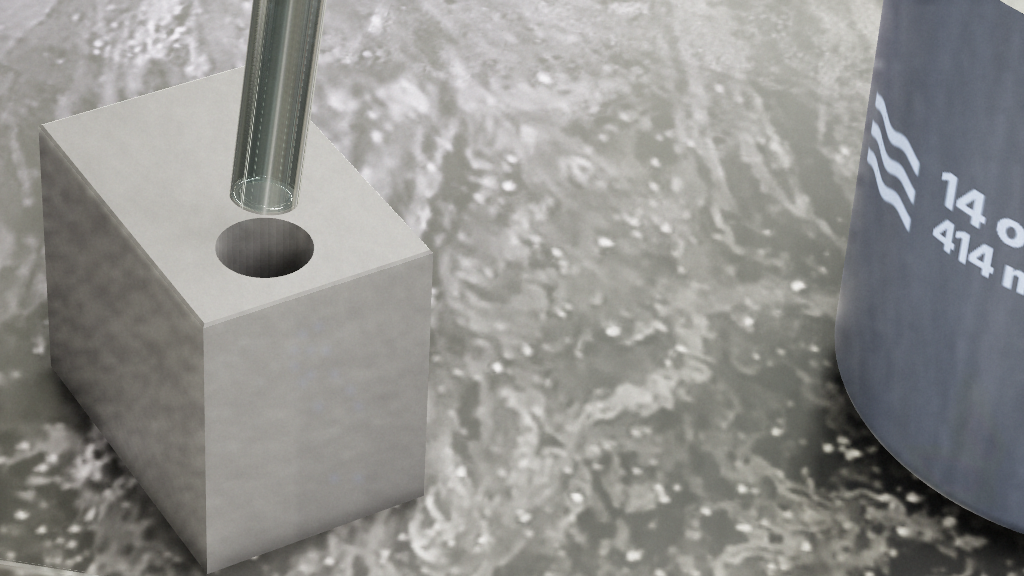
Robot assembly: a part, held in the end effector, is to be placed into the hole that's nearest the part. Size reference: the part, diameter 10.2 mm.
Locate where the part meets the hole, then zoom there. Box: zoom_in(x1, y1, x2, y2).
zoom_in(20, 0, 440, 420)
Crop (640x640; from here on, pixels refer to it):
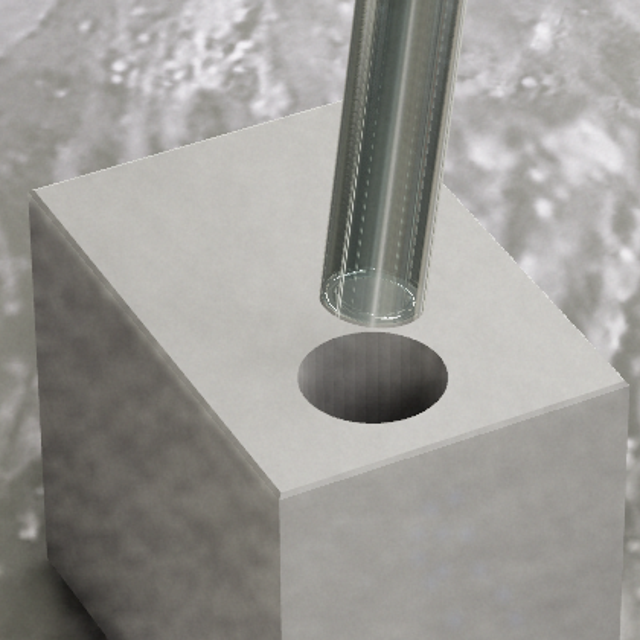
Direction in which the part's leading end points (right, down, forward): [-0.15, 0.83, 0.53]

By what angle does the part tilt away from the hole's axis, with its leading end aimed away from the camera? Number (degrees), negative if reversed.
-5

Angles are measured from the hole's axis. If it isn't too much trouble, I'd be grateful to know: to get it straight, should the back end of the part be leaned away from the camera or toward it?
Toward
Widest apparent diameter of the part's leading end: 108 px
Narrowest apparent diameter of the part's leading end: 56 px
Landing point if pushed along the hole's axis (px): (372, 353)
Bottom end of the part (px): (372, 299)

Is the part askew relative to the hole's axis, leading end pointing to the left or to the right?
Left

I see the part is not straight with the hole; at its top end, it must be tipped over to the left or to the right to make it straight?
It must be tipped to the left.
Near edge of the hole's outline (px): (372, 423)

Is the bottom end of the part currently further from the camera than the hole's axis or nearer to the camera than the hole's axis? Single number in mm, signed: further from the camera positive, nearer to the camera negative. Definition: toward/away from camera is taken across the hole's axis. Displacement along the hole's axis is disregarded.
4

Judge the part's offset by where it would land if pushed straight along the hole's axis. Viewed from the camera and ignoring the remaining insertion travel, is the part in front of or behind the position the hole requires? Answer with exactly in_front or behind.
behind
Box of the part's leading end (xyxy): [318, 271, 425, 328]
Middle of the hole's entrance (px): (372, 377)

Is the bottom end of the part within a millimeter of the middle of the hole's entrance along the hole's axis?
No
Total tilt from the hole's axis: 8 degrees
